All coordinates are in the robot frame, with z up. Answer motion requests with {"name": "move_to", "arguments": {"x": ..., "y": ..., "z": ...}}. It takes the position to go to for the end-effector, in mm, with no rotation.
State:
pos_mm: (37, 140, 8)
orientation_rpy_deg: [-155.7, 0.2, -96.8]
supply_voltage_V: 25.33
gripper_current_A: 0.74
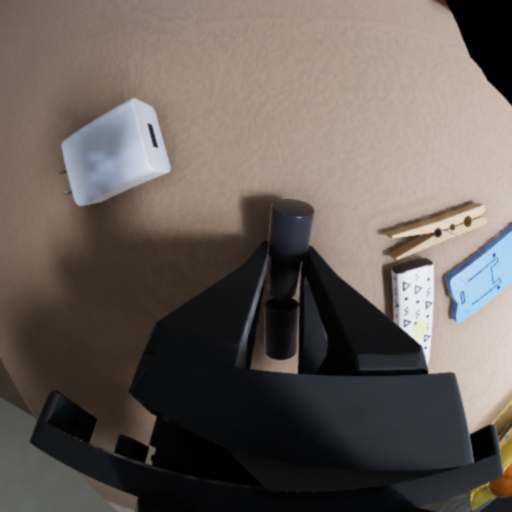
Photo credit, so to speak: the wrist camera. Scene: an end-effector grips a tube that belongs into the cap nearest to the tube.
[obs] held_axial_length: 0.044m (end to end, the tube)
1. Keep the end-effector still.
{"name": "move_to", "arguments": {"x": 37, "y": 140, "z": 8}}
